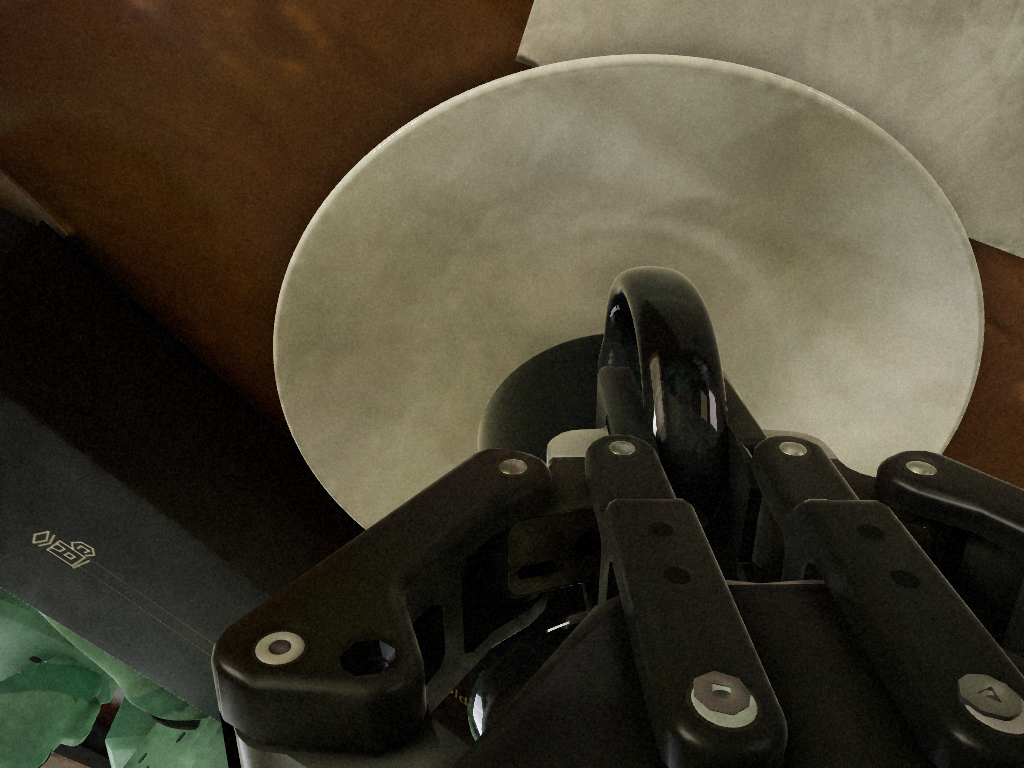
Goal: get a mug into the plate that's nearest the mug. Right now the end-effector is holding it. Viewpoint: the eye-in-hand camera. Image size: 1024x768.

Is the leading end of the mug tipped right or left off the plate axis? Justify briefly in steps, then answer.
Leading end at [610, 439]
10 mm back along its center line: [613, 461]
If it were straight, that would be at [612, 462]
The difference has a component of 1.9 px right
At about 3.34 px/mm, that's 1.9 / 3.34 = 0.6 mm
Its back end leans asin(0.6 / 10) = 3° that way, so its leading end points left
So: left
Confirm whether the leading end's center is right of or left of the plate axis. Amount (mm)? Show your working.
Leading end at [610, 439], plate at [610, 410]
Gap along the axis ≈ 13.1 mm
Pushed straight in, it lands at [608, 412]
Its miss has a component of 2.2 px left
Scale that way ≈ 3.1 px/mm
Offset = 2.2 / 3.1 = 0.7 mm
So: left, 0.7 mm
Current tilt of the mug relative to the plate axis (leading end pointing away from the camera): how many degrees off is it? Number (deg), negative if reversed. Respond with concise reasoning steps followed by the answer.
If it were straight, the mug would be seen about 43° from end-on
It's seen about 42° from end-on
Its back end leans 43 - 42 = 1° towards the camera, so its leading end points away from the camera
So: 1
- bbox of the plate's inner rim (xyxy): [282, 70, 968, 607]
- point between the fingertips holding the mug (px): [654, 407]
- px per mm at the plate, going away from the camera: 2.3
